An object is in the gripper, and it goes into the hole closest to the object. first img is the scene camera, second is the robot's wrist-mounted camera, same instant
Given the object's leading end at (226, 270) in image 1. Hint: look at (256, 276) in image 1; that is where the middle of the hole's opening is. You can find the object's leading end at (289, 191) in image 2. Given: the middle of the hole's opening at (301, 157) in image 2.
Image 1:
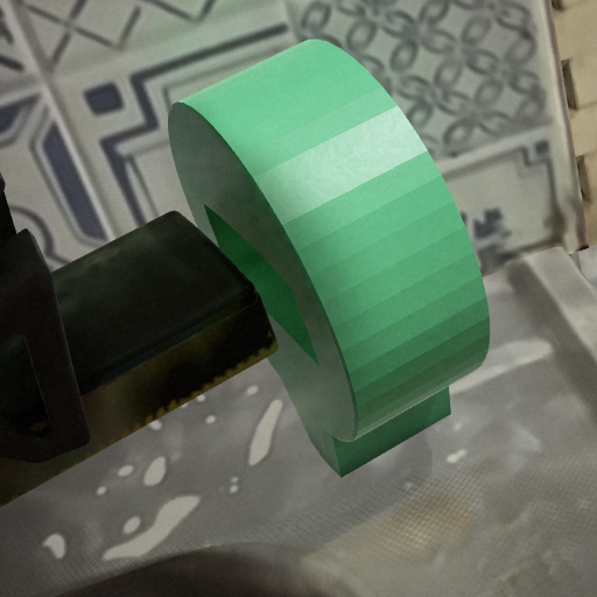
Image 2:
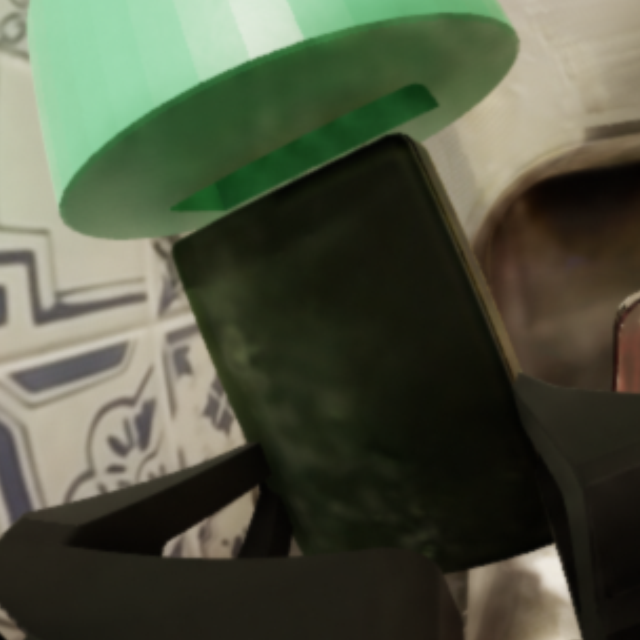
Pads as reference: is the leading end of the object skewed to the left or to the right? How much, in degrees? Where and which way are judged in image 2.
Left, 5°
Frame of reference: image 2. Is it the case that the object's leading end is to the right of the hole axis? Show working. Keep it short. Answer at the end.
Leading end at (289, 191), hole at (301, 157)
Gap along the axis ≈ 7.6 mm
Pushed straight in, it lands at (278, 163)
Its miss has a component of 23.7 px to the left
Scale that way ≈ 3.91 px/mm
Offset = 23.7 / 3.91 = 6.1 mm
Answer: No
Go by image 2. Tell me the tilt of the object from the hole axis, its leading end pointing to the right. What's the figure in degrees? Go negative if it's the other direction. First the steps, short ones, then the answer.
Leading end at (289, 191)
50 mm back along its center line: (366, 376)
If it were straight, that would be at (362, 378)
The difference has a component of 3.7 px to the right
At about 4.11 px/mm, that's 3.7 / 4.11 = 0.9 mm
Its back end leans asin(0.9 / 50) = 1° that way, so its leading end points to the left
Answer: -1
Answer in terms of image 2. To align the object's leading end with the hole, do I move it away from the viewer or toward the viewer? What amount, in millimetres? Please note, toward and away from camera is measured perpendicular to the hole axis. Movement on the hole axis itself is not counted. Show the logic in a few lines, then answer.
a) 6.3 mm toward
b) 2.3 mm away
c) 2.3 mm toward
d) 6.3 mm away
Image 2: leading end at (289, 191), hole at (301, 157)
Image 1: leading end at (226, 270), hole at (256, 276)
Let g be the gap along the axis, d the offset away from image 2's camera, and s the offset to the right in image 2
s ≈ -6.1 mm
In image 2 it looks 6.7 mm out along the axis: 0.97 g + 0.24 d + 0.01 s = 6.7
In image 1 it looks -6.3 mm across the axis (down is positive): 0.58 d + 0.81 s = -6.3
Solving: g = 7.5 mm, d = -2.3 mm
Answer: b
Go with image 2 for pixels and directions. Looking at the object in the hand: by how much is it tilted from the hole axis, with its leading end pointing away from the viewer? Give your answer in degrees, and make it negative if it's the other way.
0
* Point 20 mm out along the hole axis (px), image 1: (202, 305)
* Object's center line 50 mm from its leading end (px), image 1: (89, 344)
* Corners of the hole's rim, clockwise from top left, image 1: (199, 196), (290, 282), (320, 367), (229, 272)
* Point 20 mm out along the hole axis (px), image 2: (330, 229)
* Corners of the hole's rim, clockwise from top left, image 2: (157, 211), (418, 76), (439, 105), (225, 210)
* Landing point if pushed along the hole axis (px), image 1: (246, 260)
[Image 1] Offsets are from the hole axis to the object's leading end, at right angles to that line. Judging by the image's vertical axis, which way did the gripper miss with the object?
Up
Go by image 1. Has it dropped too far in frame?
No
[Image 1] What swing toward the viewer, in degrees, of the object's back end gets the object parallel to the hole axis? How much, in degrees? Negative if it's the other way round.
-1
